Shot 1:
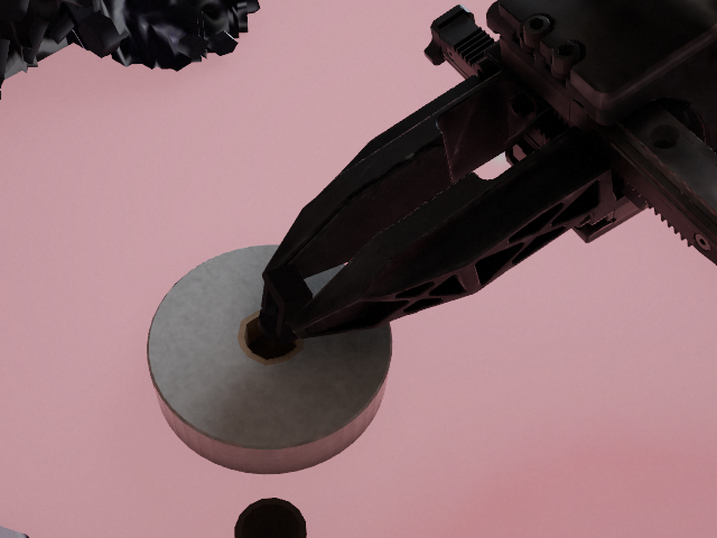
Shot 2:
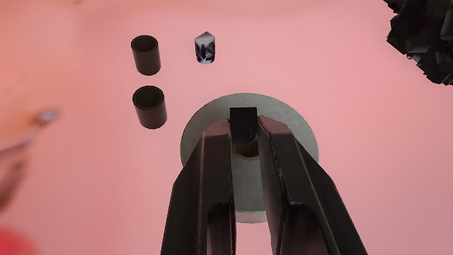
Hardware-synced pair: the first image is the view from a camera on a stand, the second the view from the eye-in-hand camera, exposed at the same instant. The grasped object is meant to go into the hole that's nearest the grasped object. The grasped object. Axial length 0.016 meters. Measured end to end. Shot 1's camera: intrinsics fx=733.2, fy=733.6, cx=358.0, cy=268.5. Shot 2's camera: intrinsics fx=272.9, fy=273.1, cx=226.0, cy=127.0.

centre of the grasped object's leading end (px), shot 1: (281, 325)
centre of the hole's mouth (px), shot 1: (271, 335)
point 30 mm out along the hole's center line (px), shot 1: (268, 259)
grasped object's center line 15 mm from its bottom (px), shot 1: (288, 285)
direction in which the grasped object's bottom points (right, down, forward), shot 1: [-0.18, 0.65, 0.74]
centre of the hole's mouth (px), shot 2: (249, 143)
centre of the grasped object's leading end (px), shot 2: (241, 134)
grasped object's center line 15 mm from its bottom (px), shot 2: (243, 116)
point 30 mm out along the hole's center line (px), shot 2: (256, 100)
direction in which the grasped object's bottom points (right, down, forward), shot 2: [0.01, 0.47, 0.88]
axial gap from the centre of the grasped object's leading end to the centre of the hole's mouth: 9.0 mm
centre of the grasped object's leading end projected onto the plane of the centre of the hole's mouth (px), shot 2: (240, 146)
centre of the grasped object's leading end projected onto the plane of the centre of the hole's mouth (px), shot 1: (282, 345)
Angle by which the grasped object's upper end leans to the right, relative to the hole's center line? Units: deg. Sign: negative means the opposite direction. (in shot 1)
+7
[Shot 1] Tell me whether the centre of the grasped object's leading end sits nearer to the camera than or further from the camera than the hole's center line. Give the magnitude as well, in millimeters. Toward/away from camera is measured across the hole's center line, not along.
nearer, 3.2 mm
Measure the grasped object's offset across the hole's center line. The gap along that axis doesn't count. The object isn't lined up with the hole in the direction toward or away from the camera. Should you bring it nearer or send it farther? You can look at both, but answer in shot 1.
Farther
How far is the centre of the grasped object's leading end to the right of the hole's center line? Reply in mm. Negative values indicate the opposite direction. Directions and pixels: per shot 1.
+2.6
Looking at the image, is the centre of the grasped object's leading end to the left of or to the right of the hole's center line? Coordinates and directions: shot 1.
right
